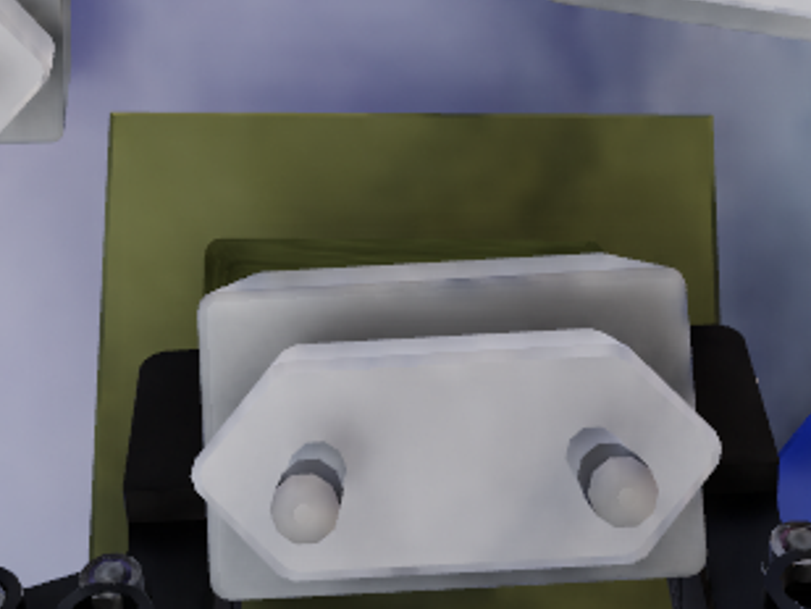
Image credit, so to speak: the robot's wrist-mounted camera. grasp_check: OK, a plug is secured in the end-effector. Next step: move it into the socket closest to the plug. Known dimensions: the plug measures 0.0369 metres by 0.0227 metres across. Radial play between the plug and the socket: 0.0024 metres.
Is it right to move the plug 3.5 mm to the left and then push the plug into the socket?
Not yet. Tilt the plug's tail end 9° toward the top of the picture, pivoting on its leading end. Roll it 4° clockwise, as seen from its tail end. Then make that move, and slide it straight in.
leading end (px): (437, 378)
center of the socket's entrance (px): (403, 373)
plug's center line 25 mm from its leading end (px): (442, 402)
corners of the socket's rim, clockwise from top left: (205, 237), (605, 240), (611, 516), (196, 509)
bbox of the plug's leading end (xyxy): [245, 251, 633, 506]
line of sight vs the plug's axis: 5°
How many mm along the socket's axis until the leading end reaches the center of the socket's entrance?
Hard to tell when looking along the axis: roughly 2 to 24 mm. A look from the side would help.
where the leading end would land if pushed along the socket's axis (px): (437, 382)
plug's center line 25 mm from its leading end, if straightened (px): (436, 358)
